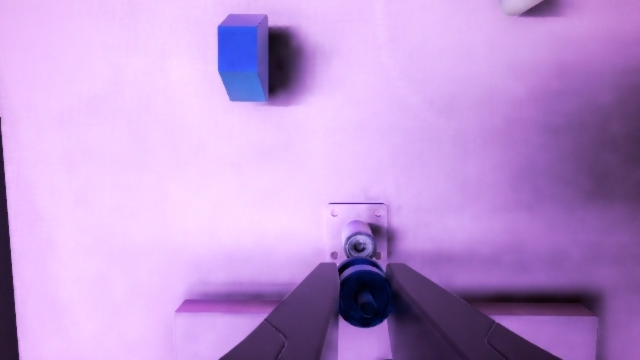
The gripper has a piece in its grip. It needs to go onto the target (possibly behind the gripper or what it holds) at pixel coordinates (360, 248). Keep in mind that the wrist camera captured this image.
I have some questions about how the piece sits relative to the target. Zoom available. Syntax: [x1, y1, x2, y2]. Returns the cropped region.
[270, 180, 440, 350]
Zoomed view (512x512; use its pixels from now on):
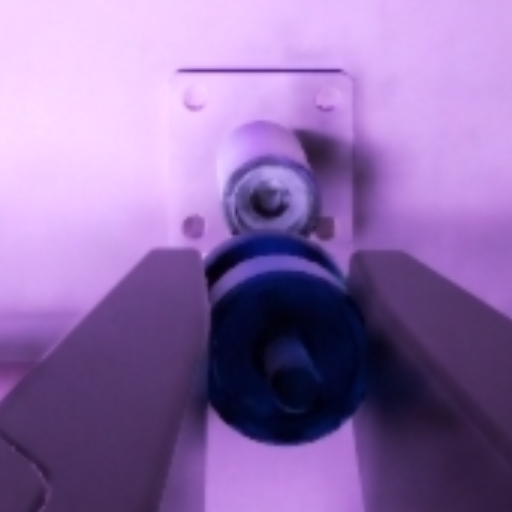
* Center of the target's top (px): [272, 205]
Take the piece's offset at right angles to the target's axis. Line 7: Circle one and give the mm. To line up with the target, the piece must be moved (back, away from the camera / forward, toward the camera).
Forward, toward the camera, 7.9 mm
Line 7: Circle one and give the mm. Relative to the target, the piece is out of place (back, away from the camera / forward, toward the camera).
Back, away from the camera, 7.9 mm
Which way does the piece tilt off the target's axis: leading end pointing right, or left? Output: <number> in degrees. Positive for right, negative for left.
-2
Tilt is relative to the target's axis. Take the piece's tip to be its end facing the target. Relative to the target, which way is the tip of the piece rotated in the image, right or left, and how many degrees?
Left, 2 degrees
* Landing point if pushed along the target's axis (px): [266, 300]
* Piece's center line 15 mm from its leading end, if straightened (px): [282, 382]
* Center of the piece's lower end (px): [268, 310]
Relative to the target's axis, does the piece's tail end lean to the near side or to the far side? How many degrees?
6° to the near side
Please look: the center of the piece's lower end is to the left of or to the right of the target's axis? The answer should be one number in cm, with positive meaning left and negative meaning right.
0.22
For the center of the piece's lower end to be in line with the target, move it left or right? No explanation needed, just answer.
Right
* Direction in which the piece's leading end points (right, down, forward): [0.00, -0.01, 1.00]
